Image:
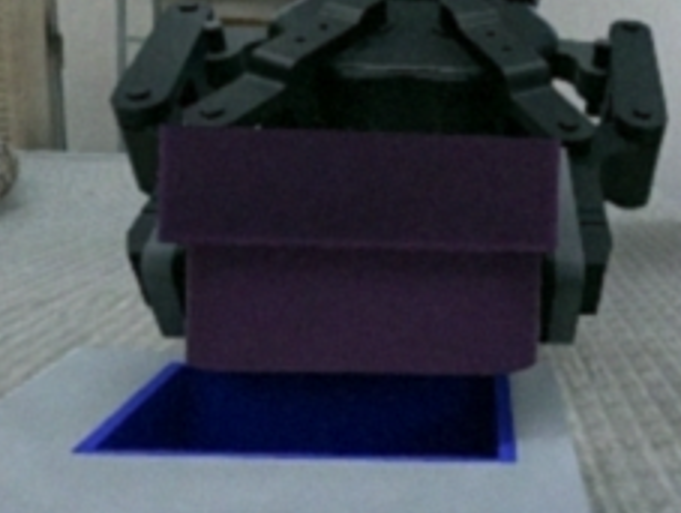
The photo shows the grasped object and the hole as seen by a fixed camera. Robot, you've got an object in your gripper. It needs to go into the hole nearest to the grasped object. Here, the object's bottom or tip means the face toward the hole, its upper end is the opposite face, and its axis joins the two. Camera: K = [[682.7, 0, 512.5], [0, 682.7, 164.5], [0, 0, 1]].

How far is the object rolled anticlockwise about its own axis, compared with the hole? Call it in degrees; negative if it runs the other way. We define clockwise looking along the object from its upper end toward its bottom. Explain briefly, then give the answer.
Across its bottom, its midline runs from (200, 345) to (534, 350)
Matched to the hole, that would run from (201, 345) to (534, 351)
So it's rolled about 1° anticlockwise
Answer: 1

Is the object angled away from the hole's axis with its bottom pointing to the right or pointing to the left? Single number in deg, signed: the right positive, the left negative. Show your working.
Bottom at (370, 348)
30 mm back along its center line: (375, 183)
If it were straight, that would be at (374, 185)
The difference has a component of 1.1 px to the right
At about 5.7 px/mm, that's 1.1 / 5.7 = 0.2 mm
Its upper end leans asin(0.2 / 30) = 0° that way
Answer: 0

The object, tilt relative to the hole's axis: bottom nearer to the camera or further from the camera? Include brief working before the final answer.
If it were straight, the object would be seen about 68° from end-on
It's seen about 74° from end-on
Its upper end leans 74 - 68 = 6° further from the camera, so its bottom points nearer to the camera
Answer: nearer

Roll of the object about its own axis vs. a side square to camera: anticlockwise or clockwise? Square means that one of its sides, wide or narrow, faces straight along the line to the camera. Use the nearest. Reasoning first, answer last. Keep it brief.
Across its bottom, its midline runs from (200, 345) to (534, 350)
Square to the camera, that would run from (193, 352) to (531, 344)
So it's rolled about 8° clockwise
Answer: clockwise

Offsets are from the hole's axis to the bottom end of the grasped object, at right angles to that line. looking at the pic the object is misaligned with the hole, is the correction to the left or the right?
to the left

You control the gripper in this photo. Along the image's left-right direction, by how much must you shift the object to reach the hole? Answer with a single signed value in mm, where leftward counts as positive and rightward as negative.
+8.3 mm
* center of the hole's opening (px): (322, 406)
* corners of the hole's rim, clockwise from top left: (92, 449), (182, 364), (495, 373), (499, 458)
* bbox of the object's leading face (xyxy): [188, 326, 536, 375]
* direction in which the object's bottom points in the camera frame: [-0.03, 1.00, 0.02]
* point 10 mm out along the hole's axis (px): (323, 353)
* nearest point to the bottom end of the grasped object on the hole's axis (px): (323, 346)
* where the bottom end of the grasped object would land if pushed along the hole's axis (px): (368, 408)
